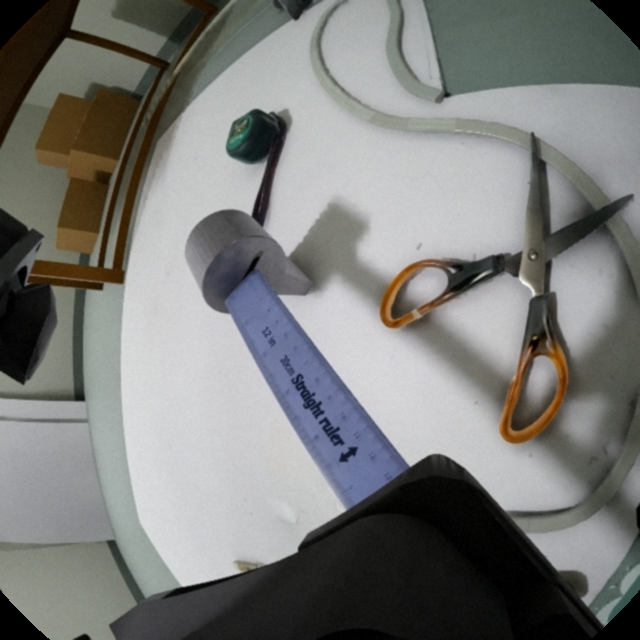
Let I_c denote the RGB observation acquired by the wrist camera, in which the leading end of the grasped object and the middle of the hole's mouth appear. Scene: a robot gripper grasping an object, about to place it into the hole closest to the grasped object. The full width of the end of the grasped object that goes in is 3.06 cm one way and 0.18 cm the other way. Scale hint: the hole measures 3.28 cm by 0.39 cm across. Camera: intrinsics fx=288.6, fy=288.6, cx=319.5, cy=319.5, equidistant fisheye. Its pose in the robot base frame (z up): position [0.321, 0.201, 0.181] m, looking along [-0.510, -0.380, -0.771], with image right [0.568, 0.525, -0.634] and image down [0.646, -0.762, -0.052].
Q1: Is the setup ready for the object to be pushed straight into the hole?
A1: No. Tilt the object's tail end 2 deg to the right and 5 deg further from the camera, pivoting on its leading end. Twist it 20 deg anticlockwise, as seen from its tail end. Move the object 5.7 mm to the right. Then slide it straight in.
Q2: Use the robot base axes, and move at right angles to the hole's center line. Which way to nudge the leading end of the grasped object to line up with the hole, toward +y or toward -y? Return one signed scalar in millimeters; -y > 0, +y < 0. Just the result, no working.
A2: -4.8
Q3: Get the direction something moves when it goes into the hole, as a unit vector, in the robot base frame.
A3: [-1.00, 0.00, 0.00]
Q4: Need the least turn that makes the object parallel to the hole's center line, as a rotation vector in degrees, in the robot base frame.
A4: [0, 6, -1]
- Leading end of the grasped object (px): [239, 284]
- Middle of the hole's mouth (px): [246, 278]
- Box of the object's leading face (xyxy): [225, 267, 255, 301]
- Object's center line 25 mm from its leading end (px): [254, 308]
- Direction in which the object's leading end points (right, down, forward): [-0.52, -0.62, 0.59]
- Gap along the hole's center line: 1.0 mm
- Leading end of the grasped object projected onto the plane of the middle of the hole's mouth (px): [239, 283]
